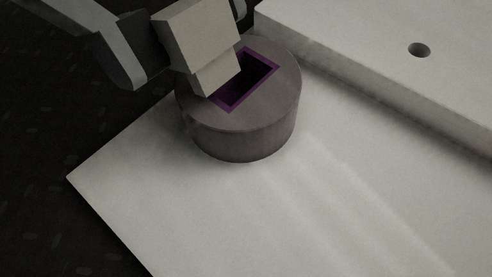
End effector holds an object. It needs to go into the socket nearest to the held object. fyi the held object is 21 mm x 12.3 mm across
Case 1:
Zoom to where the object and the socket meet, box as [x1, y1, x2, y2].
[100, 0, 350, 250]
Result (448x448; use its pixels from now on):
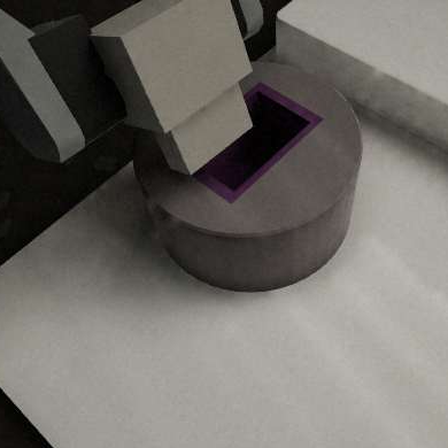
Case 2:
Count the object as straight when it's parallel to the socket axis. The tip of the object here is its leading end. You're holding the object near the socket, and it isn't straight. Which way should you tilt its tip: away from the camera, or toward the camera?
away
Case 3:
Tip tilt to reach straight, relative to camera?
20° away from the camera.
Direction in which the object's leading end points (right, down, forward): [0.29, 0.73, 0.62]
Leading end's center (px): x=209, y=146
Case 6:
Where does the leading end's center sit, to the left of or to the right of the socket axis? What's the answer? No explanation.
Left
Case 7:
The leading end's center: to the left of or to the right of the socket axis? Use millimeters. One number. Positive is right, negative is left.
-7.5
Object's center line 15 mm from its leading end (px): x=178, y=70
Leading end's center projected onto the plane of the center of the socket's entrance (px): x=213, y=170
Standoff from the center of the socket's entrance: 7.1 mm
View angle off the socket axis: 43 degrees
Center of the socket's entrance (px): x=246, y=138
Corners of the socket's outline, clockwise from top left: x=180, y=154, x=257, y=90, x=310, y=122, x=234, y=191
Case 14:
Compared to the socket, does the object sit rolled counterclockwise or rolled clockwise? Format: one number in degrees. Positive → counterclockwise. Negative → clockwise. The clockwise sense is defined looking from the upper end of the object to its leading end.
1
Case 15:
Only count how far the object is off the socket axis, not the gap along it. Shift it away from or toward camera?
Away
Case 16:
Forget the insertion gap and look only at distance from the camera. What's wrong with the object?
Too close to the camera.
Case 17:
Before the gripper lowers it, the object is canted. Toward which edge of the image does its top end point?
Left
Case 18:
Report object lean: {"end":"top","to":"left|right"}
{"end":"top","to":"left"}
